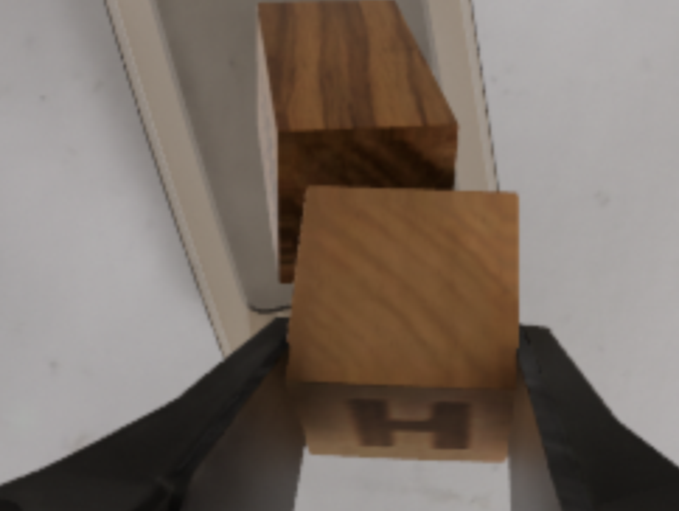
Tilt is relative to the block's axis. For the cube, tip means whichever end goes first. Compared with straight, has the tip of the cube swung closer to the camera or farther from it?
closer
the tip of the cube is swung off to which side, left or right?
right
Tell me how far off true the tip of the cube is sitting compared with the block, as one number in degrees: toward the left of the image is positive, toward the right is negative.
-19°
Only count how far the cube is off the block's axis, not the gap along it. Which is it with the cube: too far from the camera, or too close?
Too close to the camera, 1.2 mm.
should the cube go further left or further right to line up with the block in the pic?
further left
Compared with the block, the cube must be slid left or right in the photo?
Left
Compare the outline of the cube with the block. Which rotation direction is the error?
Counterclockwise
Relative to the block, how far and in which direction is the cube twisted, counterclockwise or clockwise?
It's twisted 7° counterclockwise.
